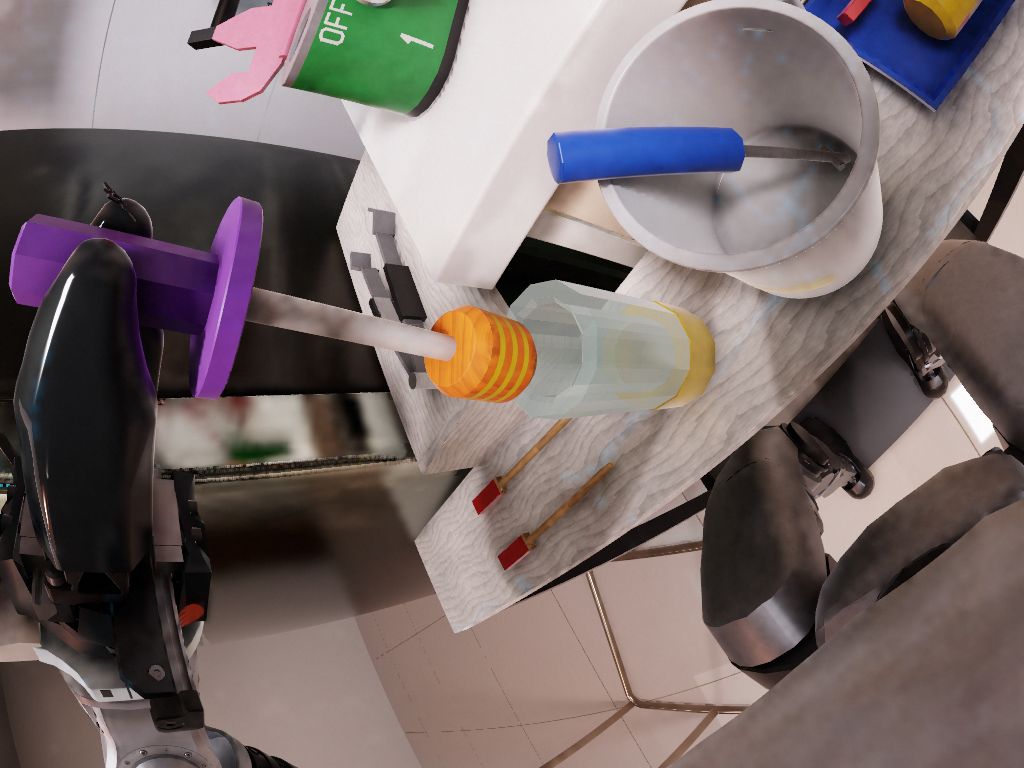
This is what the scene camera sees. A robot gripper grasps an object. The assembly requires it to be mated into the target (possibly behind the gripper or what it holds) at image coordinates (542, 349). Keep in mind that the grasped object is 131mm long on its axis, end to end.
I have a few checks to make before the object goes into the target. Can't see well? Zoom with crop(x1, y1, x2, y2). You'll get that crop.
crop(160, 150, 700, 690)
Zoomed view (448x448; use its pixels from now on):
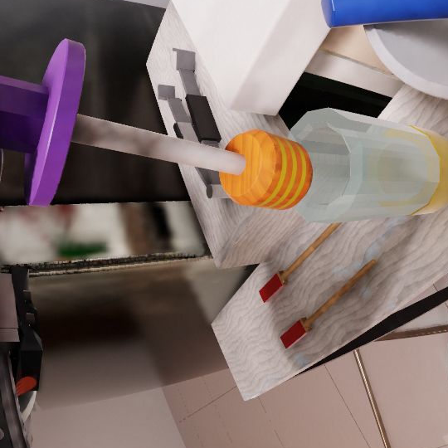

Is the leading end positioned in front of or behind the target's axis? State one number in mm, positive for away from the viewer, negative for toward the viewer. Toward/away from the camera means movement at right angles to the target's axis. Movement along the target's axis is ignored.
0.4

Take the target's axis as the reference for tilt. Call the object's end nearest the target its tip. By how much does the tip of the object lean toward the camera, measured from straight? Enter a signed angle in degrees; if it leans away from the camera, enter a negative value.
-8°

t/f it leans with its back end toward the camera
true

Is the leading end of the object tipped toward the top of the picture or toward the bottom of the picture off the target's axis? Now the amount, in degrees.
8 degrees down

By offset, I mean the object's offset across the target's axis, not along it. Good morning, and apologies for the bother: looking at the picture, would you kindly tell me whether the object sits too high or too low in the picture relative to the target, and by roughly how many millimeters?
Too low, by 4.6 mm

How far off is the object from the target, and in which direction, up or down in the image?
4.6 mm down

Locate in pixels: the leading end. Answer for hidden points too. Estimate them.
x=290, y=176

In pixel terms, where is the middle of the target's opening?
x=317, y=165

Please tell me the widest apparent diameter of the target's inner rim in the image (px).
86

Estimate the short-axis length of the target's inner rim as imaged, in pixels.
60

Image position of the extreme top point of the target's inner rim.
x=318, y=122

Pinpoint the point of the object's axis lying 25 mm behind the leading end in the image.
x=241, y=165

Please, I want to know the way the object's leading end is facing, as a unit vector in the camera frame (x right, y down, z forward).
[0.65, 0.12, 0.75]

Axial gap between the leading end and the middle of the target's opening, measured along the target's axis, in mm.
13.5 mm

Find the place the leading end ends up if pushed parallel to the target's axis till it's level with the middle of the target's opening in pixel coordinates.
x=316, y=177

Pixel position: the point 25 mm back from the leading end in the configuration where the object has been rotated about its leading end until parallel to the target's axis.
x=234, y=175
